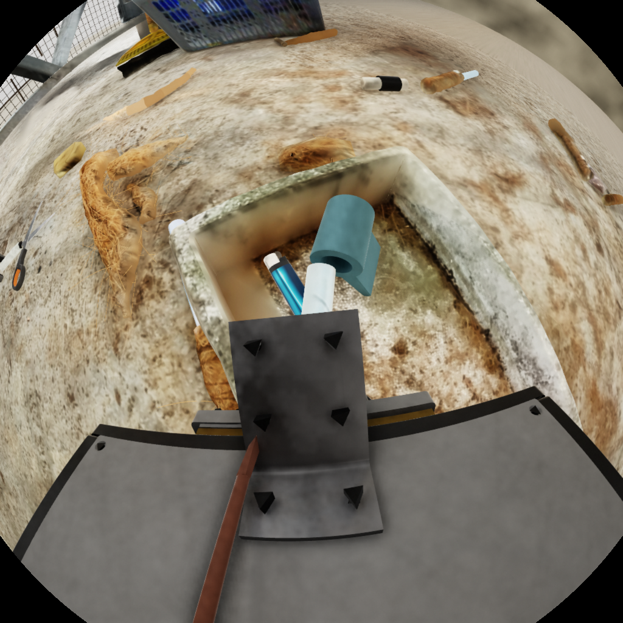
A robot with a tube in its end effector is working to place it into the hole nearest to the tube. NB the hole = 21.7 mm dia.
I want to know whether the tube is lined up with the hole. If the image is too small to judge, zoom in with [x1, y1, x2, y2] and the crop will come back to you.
[270, 240, 370, 340]
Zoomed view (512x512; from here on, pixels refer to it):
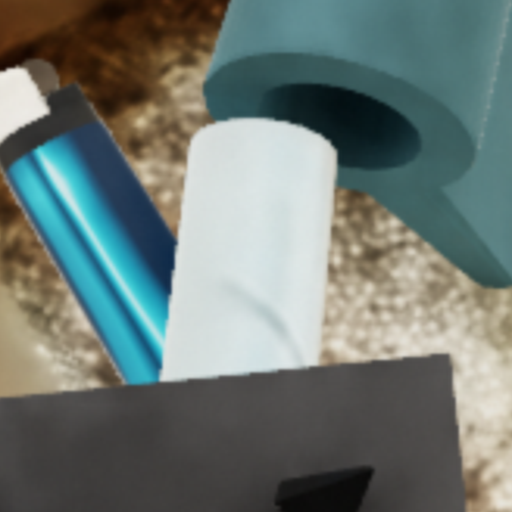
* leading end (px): x=263, y=149
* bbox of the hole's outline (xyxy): [255, 82, 422, 169]
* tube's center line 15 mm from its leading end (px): x=252, y=257
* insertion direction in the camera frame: [0.27, -0.92, 0.27]
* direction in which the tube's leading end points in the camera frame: [0.11, -0.96, 0.26]
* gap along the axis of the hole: 4.0 mm
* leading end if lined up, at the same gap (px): x=330, y=155
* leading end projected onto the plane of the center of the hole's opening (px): x=271, y=123

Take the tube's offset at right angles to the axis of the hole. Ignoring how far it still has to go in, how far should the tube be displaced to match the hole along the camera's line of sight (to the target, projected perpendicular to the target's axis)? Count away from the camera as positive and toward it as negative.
-3.8 mm

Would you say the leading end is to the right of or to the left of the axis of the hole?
left

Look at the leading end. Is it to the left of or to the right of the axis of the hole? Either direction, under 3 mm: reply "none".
left
